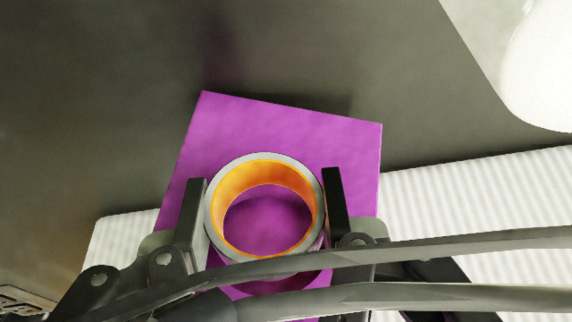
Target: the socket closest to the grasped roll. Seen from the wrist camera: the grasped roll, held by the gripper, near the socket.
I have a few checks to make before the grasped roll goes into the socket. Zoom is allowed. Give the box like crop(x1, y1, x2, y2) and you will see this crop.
crop(100, 62, 360, 322)
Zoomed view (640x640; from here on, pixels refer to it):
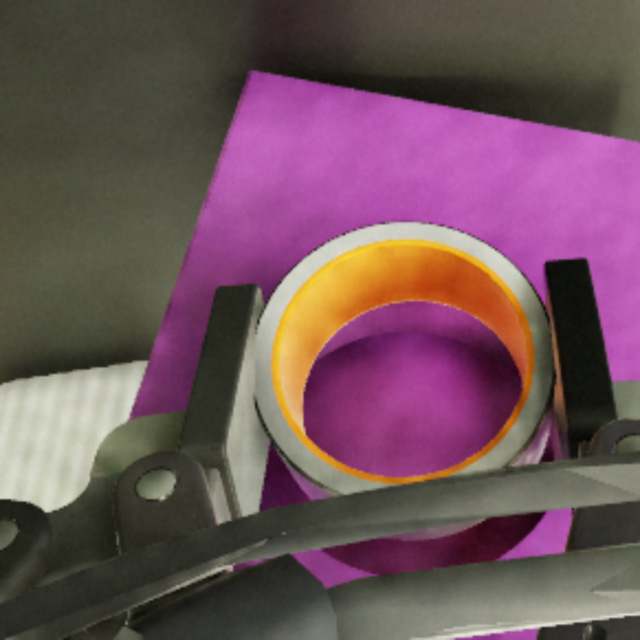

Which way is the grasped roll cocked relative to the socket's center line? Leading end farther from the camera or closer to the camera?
Farther

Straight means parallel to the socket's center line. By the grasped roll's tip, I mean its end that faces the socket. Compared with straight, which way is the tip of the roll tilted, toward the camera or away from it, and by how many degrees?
Away from the camera, 7°

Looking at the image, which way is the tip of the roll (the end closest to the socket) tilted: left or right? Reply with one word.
right

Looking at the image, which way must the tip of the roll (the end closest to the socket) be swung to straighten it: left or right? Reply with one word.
left

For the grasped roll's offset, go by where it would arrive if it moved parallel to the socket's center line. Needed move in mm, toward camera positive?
3.1 mm

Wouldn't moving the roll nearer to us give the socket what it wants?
Yes
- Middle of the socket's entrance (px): [415, 428]
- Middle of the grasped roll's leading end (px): [413, 402]
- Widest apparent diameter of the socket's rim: 308 px
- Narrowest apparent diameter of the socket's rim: 281 px
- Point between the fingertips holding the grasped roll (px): [406, 306]
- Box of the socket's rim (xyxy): [259, 296, 567, 579]
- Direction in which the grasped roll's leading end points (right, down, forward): [0.00, 0.44, 0.90]
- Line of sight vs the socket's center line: 23°
